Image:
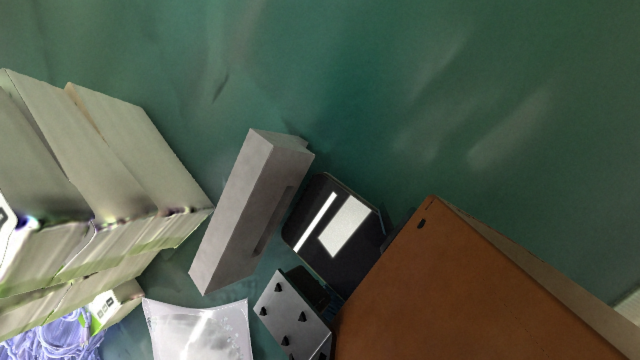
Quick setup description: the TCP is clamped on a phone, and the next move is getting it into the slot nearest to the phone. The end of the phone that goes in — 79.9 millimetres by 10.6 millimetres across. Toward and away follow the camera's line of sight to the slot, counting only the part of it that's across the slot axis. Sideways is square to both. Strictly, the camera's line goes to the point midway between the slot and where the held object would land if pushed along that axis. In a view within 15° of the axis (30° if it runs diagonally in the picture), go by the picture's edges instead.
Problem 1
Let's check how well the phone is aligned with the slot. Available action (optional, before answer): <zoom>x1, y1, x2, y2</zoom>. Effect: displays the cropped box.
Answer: <zoom>220, 130, 400, 310</zoom>
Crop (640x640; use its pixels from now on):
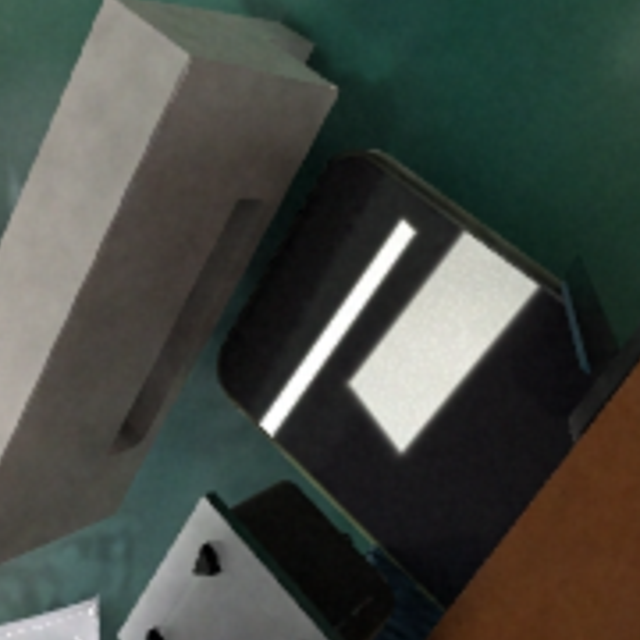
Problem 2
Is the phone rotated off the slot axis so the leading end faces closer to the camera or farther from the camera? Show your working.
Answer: If it were straight, the phone would be seen about 62° from end-on
It's seen about 66° from end-on
Its back end leans 66 - 62 = 4° farther from the camera, so its leading end points closer to the camera
=> closer
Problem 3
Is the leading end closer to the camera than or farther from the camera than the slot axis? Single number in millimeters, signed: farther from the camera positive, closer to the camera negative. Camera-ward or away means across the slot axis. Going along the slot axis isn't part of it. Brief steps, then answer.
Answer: Leading end at (279, 257), slot at (185, 331)
Gap along the axis ≈ 2.9 mm
Pushed straight in, it lands at (272, 251)
Its miss has a component of 8.5 px farther from the camera
Scale that way ≈ 1.82 px/mm
Offset = 8.5 / 1.82 = 4.7 mm
=> 4.7
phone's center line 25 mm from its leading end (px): (347, 316)
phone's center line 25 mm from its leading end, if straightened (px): (345, 315)
